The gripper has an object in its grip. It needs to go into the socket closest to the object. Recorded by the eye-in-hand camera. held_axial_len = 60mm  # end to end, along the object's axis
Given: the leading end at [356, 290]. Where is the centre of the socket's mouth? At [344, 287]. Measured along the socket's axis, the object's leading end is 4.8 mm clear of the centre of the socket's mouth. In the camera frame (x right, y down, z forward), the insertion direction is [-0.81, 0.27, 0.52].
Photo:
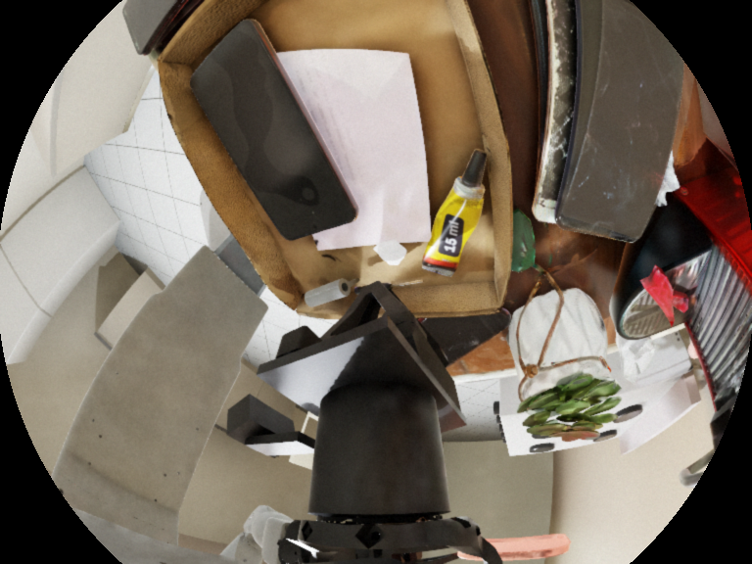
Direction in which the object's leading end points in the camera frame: [-0.79, 0.12, 0.60]
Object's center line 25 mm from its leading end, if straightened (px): [381, 282]
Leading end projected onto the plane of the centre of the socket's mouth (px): [352, 292]

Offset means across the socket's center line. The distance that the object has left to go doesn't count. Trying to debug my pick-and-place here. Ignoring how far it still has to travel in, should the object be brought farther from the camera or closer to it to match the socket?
Closer

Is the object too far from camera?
Yes

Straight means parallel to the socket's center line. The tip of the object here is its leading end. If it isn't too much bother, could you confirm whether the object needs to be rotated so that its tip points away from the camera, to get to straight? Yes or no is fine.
No

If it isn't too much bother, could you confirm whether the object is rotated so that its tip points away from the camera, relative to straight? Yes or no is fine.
Yes

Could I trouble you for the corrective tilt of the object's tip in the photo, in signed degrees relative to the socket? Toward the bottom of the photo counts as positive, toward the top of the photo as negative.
+8°

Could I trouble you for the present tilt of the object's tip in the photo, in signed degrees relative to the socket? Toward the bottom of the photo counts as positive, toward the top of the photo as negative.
-8°
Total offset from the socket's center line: 9.0 mm
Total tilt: 10°
